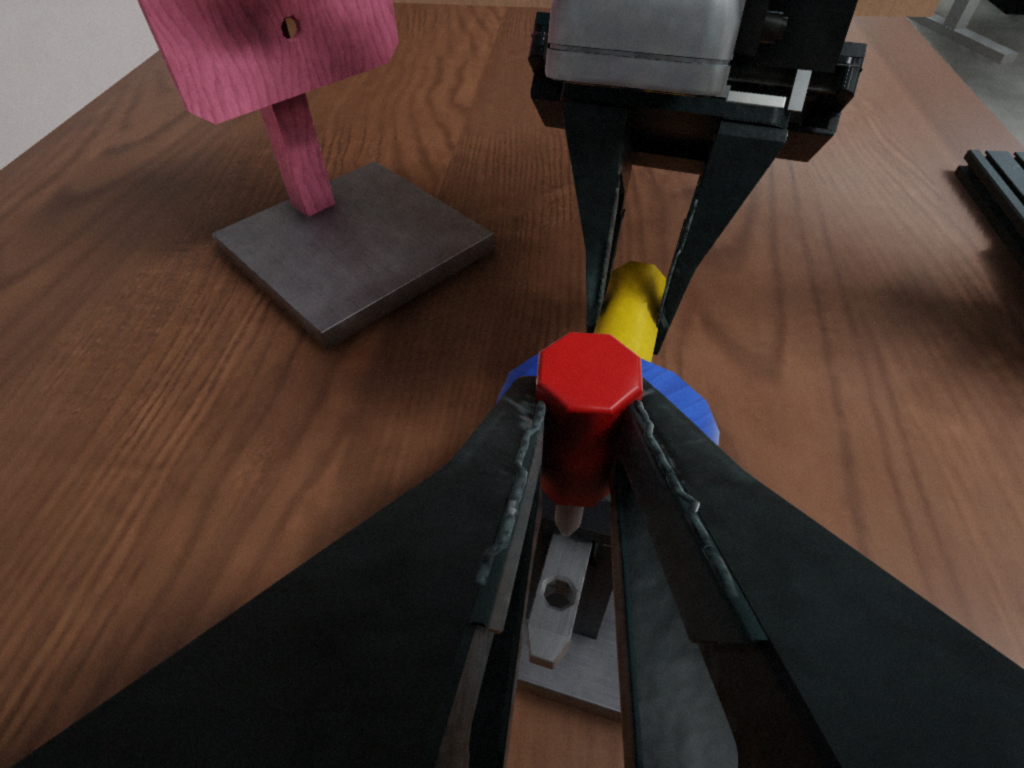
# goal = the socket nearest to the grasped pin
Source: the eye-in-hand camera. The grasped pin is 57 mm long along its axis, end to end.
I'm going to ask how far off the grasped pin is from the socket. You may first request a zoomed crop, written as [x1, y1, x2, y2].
[460, 430, 680, 650]
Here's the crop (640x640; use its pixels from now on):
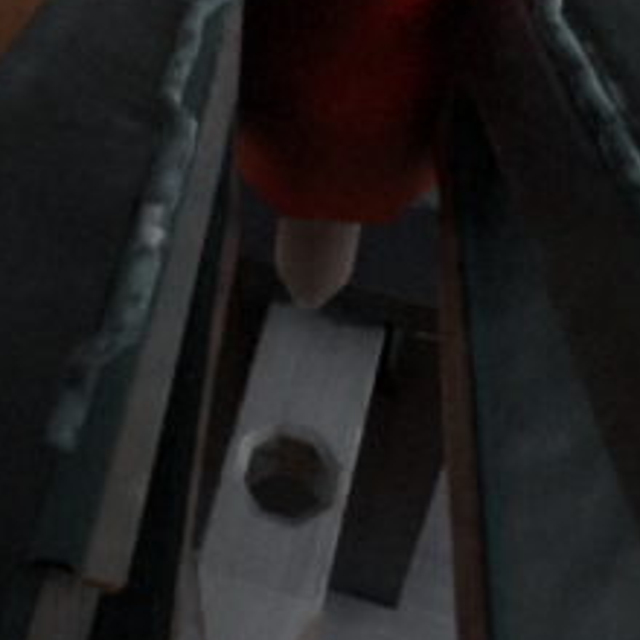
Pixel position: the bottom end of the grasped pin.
(308, 295)
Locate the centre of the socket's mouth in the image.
(286, 471)
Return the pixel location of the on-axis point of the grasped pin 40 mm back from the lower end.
(350, 6)
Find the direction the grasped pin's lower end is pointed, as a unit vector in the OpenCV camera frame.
[0.01, 0.61, 0.79]
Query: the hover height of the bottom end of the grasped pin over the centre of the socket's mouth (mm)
28.3 mm
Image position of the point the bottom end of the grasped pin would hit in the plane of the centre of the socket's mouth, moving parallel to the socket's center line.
(288, 440)
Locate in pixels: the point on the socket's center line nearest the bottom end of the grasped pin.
(307, 329)
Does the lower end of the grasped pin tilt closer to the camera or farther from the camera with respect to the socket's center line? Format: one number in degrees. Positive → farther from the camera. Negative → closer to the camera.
+2.7
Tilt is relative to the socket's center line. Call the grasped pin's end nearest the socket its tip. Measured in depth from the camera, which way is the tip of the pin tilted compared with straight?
Away from the camera
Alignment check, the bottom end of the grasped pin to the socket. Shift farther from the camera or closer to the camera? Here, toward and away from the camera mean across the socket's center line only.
Closer
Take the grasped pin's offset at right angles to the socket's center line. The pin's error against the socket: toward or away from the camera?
Away
